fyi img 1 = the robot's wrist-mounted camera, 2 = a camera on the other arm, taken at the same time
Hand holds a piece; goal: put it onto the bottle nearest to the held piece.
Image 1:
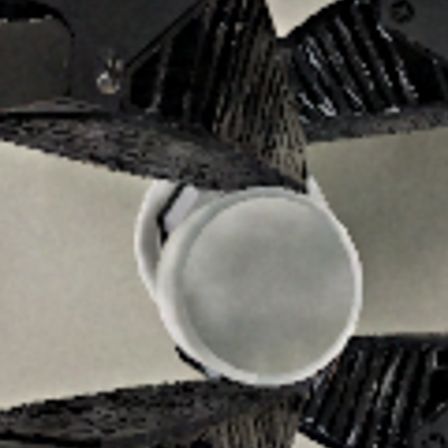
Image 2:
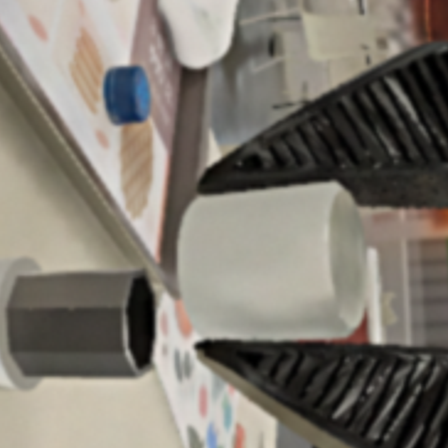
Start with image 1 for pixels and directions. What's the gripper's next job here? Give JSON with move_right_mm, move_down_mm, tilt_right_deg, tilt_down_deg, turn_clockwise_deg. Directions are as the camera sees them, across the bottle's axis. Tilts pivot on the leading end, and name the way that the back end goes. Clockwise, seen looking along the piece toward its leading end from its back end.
{"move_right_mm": -4.4, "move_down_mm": -9.1, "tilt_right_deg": -11, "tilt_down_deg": -1, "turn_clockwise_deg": 0}

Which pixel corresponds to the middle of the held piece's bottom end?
[241, 285]

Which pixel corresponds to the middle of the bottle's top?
[219, 229]

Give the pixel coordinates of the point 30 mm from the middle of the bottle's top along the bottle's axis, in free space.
[206, 219]

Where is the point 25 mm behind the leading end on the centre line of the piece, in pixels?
[268, 286]

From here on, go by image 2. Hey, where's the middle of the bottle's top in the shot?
[141, 322]

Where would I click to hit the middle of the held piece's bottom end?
[211, 269]

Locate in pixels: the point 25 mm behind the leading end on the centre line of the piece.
[342, 259]

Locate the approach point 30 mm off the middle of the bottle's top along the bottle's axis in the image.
[297, 319]

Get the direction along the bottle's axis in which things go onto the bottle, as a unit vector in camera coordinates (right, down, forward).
[-0.97, 0.04, 0.25]

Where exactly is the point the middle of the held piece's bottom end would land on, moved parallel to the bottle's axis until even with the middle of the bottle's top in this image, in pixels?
[134, 272]

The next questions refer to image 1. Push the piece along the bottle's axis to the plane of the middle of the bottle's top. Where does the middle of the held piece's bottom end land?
[245, 286]
